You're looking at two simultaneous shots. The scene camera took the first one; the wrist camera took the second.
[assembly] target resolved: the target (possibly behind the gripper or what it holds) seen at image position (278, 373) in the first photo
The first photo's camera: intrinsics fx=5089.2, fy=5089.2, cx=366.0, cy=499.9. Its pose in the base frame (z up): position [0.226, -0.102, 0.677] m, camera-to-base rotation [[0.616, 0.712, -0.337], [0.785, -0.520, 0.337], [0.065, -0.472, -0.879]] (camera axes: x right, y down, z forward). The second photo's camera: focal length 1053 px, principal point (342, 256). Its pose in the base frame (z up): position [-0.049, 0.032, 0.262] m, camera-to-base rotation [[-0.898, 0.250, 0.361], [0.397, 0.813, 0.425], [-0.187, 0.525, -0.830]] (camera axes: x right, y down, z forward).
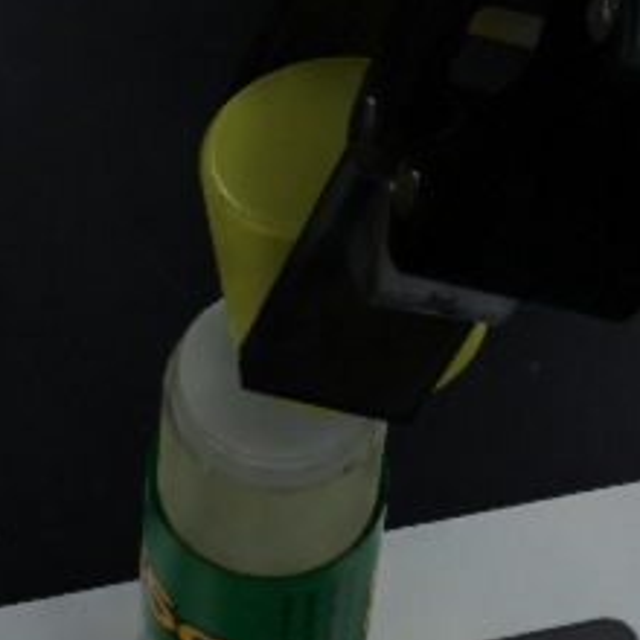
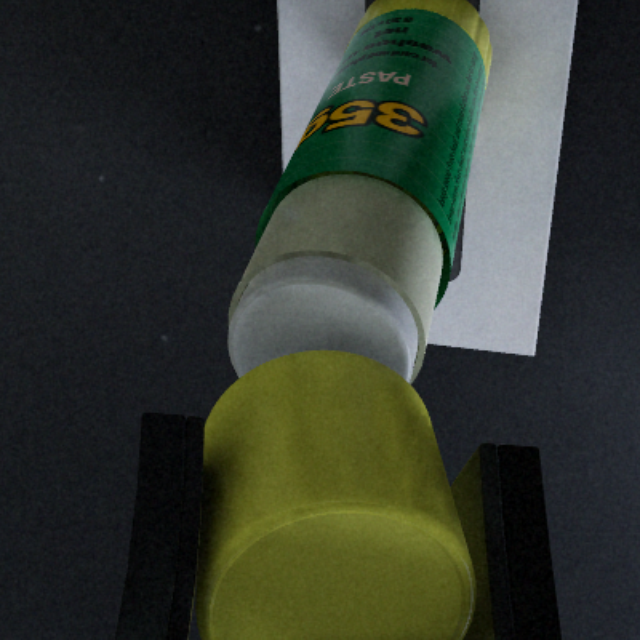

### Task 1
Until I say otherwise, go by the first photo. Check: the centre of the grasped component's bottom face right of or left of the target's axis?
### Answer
Right
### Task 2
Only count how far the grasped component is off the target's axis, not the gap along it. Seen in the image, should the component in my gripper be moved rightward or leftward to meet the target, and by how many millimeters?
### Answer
Leftward, 8.9 mm
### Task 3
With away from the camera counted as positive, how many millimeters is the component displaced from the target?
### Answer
4.5 mm
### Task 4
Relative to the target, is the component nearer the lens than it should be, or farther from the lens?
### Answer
Farther
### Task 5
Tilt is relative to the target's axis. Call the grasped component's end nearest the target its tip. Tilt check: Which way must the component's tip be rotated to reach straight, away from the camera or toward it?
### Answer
The tip must be rotated 13° away from the camera.
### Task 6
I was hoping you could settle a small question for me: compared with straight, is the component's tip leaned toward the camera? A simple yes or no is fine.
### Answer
Yes
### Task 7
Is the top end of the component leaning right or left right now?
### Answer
Left
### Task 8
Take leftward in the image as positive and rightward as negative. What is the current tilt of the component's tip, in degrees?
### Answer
-12°
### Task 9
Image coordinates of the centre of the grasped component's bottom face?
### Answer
(360, 321)
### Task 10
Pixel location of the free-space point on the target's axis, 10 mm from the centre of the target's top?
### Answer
(282, 331)
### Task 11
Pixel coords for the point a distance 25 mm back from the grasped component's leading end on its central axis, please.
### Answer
(333, 168)
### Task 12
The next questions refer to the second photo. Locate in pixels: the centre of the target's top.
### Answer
(317, 358)
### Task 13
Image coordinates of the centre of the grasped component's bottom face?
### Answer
(317, 449)
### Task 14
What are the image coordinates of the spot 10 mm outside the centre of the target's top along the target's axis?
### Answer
(300, 407)
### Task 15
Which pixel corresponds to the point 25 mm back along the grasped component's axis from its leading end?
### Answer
(335, 586)
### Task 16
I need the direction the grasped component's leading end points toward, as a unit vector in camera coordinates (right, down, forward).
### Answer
[-0.10, -0.43, 0.90]
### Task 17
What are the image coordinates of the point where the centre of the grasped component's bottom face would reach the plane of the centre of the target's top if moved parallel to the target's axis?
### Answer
(327, 417)
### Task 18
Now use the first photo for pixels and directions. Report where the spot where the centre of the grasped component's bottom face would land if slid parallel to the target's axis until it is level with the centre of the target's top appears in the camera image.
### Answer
(356, 349)
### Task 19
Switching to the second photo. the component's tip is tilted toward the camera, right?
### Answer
no
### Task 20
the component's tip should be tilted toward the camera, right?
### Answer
yes
